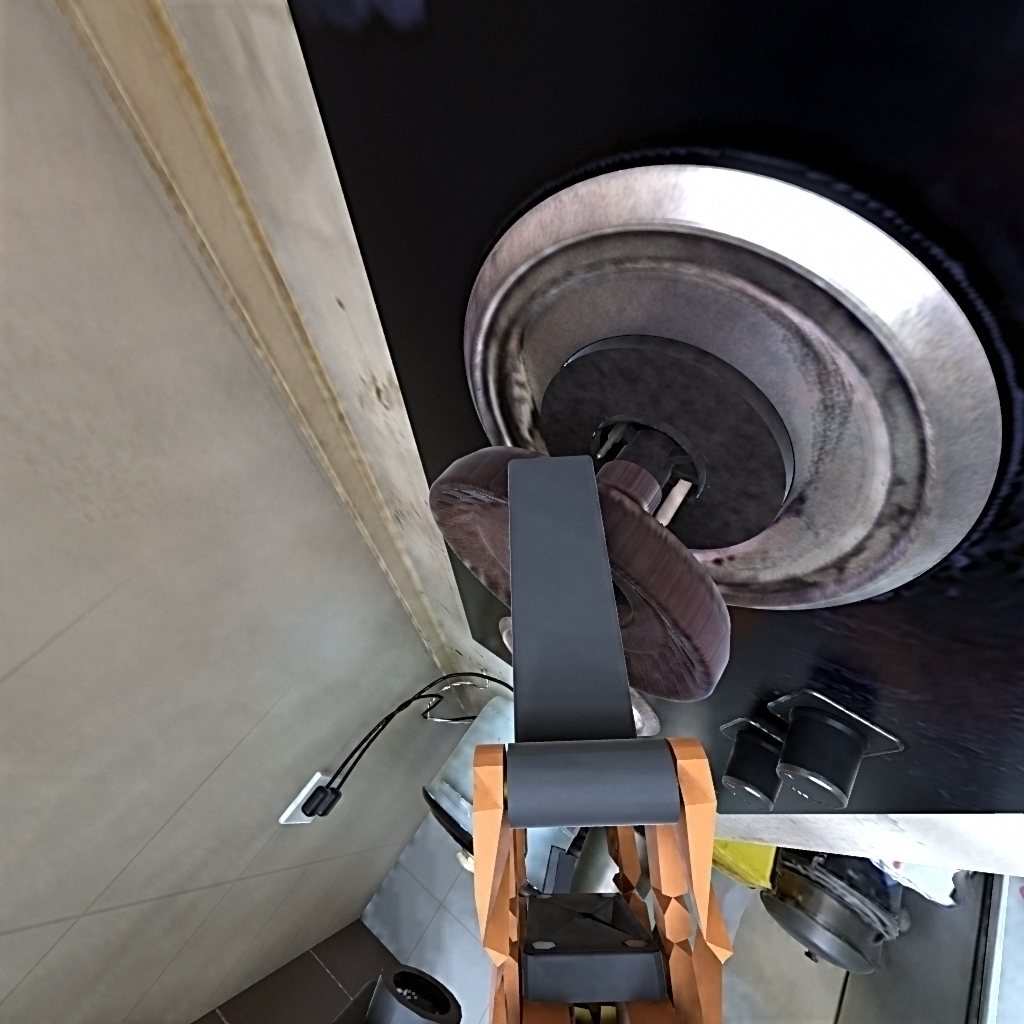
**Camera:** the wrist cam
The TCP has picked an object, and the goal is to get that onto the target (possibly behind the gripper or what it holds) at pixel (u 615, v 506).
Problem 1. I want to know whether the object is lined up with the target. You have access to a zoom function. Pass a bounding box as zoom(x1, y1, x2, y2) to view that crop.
zoom(410, 340, 790, 720)
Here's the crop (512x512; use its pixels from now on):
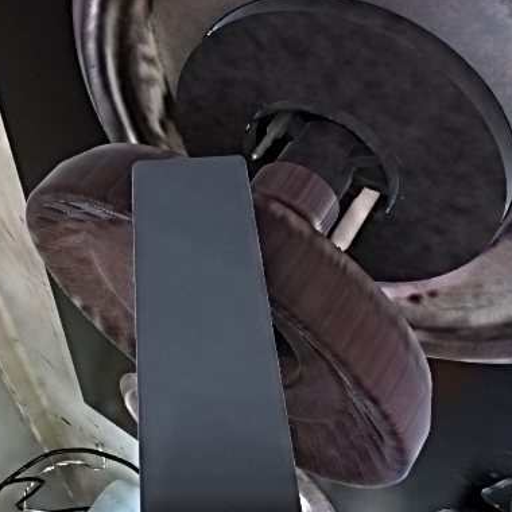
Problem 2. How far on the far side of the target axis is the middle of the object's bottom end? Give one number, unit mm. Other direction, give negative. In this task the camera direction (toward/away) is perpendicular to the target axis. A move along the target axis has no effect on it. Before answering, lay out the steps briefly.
Leading end at (227, 296), target at (277, 224)
Gap along the axis ≈ 30.1 mm
Pushed straight on, it lands at (277, 224)
Its miss has a component of 0.4 px away from the camera
Scale that way ≈ 1.84 px/mm
Offset = 0.4 / 1.84 = 0.2 mm
So: 0.2
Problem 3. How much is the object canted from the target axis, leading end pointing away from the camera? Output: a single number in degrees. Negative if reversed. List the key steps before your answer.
If it were straight, the object would be seen about 64° from end-on
It's seen about 68° from end-on
Its tail end leans 68 - 64 = 4° away from the camera, so its leading end points towards the camera
So: -4
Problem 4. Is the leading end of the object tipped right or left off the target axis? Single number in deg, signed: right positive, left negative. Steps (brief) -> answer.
Leading end at (227, 296)
10 mm back along its center line: (208, 322)
If it were straight, that would be at (209, 322)
The difference has a component of 0.8 px left
At about 3.61 px/mm, that's 0.8 / 3.61 = 0.2 mm
Its tail end leans asin(0.2 / 10) = 1° that way, so its leading end points right
So: 1
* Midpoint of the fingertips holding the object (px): (187, 230)
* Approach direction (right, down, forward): [0.57, -0.69, 0.44]
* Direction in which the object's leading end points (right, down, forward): [0.60, -0.71, 0.37]
